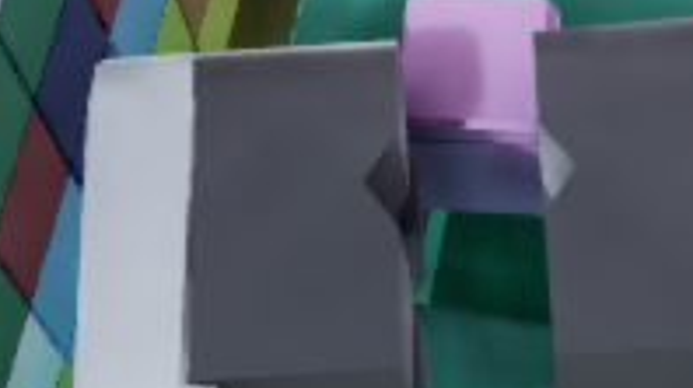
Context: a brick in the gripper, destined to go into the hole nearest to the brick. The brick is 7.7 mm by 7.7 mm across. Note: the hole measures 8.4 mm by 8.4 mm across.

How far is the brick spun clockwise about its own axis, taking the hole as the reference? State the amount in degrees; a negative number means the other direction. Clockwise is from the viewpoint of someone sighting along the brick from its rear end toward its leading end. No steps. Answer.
-6.6
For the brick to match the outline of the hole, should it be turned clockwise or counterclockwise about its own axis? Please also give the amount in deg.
6.6 degrees clockwise
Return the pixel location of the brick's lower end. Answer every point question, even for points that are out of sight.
(487, 144)
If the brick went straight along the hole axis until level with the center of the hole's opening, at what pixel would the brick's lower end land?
(495, 190)
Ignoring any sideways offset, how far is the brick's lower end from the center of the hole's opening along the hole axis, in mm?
7.0 mm
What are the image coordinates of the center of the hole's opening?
(500, 242)
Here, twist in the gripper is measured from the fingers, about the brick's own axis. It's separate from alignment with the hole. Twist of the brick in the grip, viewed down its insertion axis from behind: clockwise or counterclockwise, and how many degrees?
Clockwise 7.0°
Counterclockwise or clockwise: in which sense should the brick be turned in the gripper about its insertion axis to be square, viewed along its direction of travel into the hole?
Counterclockwise
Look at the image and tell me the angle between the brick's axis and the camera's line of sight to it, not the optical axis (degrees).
22.5
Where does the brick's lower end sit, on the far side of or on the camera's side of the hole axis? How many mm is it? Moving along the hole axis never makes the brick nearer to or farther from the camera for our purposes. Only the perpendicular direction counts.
3.0 mm to the far side
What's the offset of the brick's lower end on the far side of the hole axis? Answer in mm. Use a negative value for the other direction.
3.0
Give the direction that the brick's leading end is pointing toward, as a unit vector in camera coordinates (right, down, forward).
[0.08, 0.54, 0.84]
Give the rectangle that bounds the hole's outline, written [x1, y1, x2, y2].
[411, 158, 588, 329]
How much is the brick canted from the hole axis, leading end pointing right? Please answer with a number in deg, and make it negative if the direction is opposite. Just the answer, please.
-0.2
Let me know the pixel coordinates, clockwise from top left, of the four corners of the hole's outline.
(441, 158), (588, 182), (563, 329), (411, 302)
